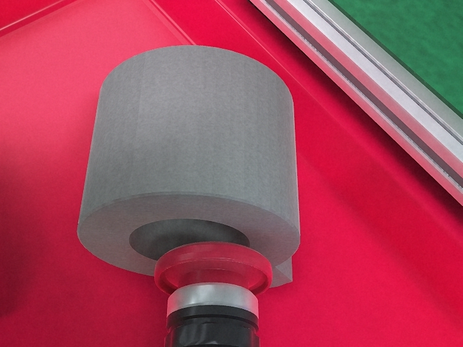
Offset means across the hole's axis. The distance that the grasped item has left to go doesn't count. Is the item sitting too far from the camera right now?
Yes
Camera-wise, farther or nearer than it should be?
Farther
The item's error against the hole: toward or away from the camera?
Away
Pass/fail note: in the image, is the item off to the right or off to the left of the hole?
Off to the right
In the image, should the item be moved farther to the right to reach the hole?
No
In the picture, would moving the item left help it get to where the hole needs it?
Yes
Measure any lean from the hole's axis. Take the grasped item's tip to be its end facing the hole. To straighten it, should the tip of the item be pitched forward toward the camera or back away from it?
The tip should be pitched forward toward the camera.
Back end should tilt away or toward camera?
away
